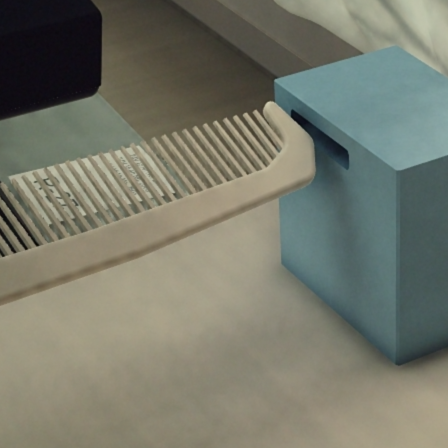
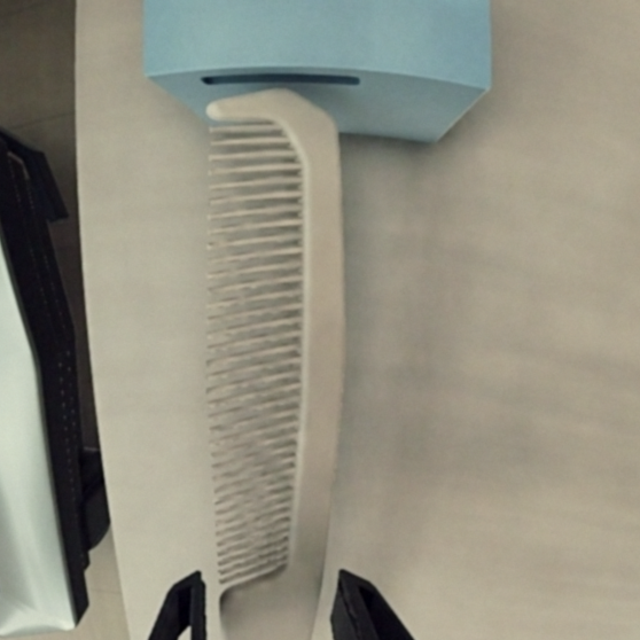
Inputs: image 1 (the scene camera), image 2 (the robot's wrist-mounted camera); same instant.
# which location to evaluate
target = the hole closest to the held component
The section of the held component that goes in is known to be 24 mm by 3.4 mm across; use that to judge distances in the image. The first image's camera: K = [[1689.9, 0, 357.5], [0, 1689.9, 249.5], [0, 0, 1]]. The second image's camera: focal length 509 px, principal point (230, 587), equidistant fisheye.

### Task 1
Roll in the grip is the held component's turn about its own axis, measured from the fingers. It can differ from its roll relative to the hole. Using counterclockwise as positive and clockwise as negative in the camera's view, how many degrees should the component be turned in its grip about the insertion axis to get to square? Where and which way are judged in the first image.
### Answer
+20°
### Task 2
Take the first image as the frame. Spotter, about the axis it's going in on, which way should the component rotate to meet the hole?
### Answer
Counterclockwise
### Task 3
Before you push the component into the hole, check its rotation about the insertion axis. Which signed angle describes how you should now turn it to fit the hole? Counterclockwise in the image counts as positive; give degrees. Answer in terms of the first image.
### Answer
+32°
